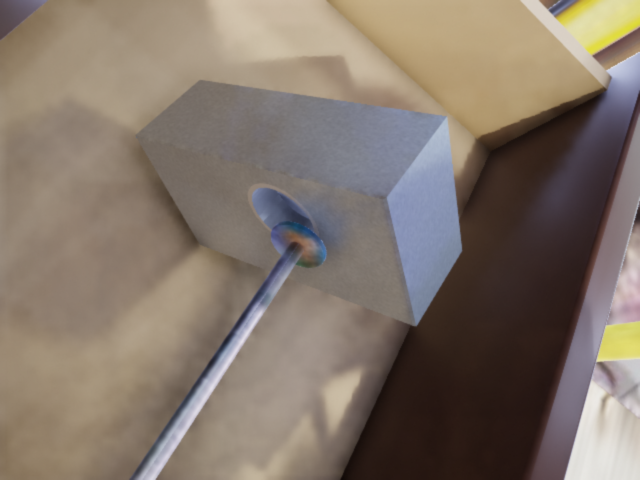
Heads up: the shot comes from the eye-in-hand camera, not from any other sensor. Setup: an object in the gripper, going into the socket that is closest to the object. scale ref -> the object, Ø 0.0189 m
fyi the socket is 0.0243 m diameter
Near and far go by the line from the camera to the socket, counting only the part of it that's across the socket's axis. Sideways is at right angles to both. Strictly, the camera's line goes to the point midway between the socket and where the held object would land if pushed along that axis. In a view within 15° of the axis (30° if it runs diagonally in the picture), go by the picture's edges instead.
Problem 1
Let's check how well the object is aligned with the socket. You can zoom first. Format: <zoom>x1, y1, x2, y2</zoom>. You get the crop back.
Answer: <zoom>110, 110, 480, 480</zoom>
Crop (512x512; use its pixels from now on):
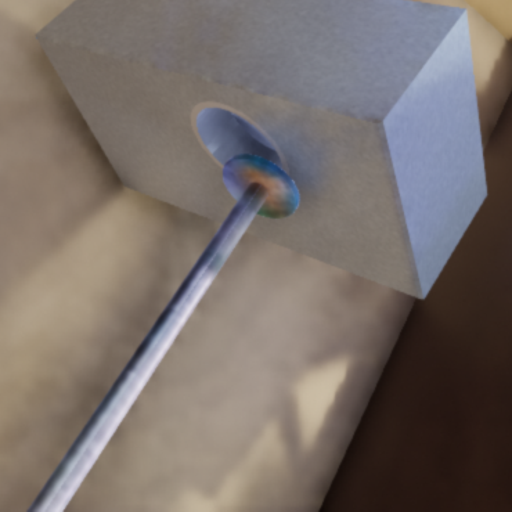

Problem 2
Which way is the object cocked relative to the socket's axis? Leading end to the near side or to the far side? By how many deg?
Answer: 8 degrees to the far side

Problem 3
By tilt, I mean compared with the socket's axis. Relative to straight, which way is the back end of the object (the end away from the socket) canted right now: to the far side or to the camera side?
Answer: Camera side
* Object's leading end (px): (262, 184)
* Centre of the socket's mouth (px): (239, 147)
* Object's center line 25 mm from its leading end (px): (207, 267)
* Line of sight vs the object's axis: 56 degrees
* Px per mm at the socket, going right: 4.3
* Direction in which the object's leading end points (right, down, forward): [0.44, -0.68, 0.58]
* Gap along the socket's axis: 0.49 cm
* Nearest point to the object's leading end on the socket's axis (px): (226, 162)
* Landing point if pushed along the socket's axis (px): (274, 169)
